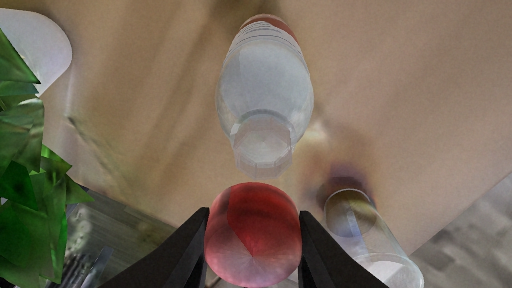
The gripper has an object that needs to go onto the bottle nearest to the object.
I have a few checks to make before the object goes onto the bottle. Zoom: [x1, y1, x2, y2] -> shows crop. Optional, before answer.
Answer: [170, 108, 350, 288]
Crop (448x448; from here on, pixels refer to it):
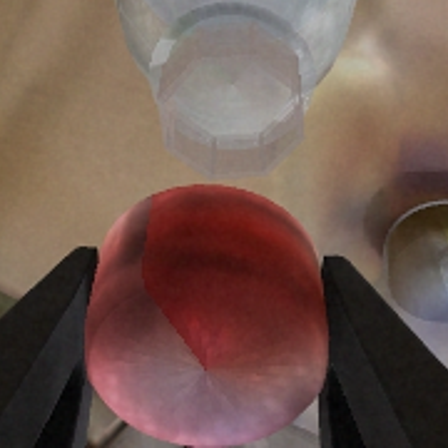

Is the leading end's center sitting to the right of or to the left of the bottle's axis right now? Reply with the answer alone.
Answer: Left

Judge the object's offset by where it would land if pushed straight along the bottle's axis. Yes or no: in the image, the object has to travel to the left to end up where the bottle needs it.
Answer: No

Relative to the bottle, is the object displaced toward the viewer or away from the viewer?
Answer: Away from the viewer

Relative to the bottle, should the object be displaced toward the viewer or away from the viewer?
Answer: Toward the viewer
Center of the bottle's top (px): x=230, y=120
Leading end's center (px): x=209, y=276
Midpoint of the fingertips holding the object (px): x=209, y=285
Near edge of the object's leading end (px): x=211, y=183
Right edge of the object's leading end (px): x=322, y=279
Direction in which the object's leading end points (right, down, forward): [0.02, -0.48, 0.88]
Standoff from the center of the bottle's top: 33.7 mm
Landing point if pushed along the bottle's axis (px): x=215, y=147
